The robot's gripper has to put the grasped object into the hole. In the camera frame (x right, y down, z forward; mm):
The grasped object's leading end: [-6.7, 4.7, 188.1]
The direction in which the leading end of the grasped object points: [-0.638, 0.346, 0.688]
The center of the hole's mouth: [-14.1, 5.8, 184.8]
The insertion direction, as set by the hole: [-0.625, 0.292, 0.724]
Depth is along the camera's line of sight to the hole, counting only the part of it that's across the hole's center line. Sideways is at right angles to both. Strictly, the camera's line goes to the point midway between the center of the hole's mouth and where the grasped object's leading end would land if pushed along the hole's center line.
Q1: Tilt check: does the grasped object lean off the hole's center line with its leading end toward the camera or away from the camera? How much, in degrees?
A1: Toward, 2.9°
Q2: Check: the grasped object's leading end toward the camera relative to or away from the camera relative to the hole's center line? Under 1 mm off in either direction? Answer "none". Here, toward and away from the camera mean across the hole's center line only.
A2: Away
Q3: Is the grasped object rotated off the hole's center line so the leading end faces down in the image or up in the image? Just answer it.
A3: Down
